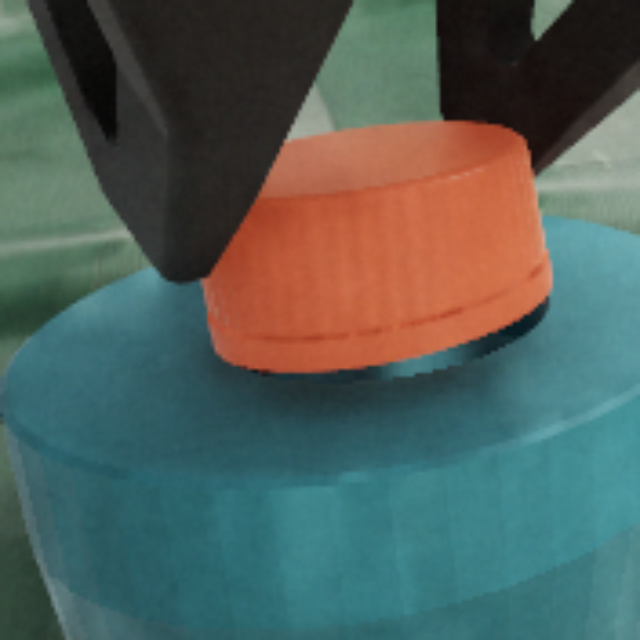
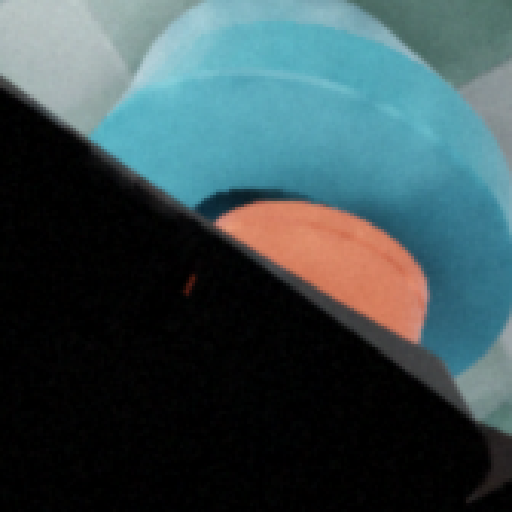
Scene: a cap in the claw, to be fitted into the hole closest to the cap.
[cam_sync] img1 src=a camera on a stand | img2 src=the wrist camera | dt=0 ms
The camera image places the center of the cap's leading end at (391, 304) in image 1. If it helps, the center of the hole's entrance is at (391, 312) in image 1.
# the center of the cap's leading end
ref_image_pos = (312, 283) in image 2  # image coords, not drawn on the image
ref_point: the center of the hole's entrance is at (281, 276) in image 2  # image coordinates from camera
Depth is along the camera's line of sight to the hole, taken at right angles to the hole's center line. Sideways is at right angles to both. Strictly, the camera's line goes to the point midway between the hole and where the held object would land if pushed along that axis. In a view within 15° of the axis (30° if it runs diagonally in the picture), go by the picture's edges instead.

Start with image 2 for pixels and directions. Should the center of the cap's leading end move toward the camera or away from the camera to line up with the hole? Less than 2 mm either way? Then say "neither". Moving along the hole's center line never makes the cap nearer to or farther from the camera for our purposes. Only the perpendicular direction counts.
away

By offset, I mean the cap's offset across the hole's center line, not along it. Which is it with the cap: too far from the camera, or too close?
Too close to the camera, 4.4 mm.

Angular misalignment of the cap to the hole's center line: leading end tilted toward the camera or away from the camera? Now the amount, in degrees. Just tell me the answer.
toward, 6°

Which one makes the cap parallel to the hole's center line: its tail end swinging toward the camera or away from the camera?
toward

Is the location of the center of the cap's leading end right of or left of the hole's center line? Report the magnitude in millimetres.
right, 4.7 mm

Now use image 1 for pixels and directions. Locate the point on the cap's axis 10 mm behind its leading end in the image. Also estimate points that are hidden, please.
(374, 215)

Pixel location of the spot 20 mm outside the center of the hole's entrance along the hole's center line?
(372, 139)

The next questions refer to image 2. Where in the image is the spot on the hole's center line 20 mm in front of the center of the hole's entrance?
(243, 379)

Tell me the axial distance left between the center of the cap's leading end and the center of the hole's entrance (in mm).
3.5 mm

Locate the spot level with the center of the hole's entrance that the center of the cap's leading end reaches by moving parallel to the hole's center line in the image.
(317, 267)

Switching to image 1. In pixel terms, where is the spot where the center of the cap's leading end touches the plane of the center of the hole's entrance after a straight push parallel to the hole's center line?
(395, 335)

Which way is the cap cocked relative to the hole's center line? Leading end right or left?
right

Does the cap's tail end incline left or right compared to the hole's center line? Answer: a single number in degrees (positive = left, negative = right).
4

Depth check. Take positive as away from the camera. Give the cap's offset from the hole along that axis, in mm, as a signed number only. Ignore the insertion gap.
-6.4

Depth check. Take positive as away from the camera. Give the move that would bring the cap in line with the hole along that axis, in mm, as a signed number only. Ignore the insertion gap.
+6.4
